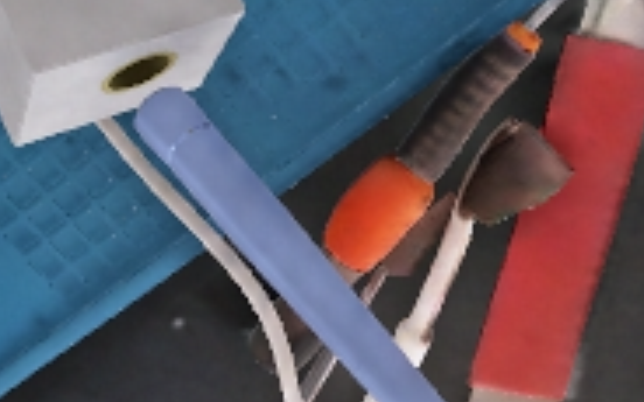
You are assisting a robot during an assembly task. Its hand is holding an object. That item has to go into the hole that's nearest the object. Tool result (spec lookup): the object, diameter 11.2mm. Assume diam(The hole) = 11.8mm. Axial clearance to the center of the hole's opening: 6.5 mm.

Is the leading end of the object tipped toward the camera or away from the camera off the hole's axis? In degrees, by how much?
14° away
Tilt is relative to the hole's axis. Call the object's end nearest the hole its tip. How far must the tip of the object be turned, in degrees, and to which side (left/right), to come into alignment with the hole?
14 degrees, right
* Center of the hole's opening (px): [139, 72]
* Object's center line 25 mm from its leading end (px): [242, 205]
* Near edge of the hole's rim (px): [134, 62]
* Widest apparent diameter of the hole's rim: 67 px
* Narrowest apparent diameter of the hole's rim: 22 px
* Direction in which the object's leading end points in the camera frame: [-0.62, -0.73, 0.30]
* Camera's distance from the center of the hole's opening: 19.6 cm
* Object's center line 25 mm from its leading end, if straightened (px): [216, 233]
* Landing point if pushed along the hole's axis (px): [140, 72]
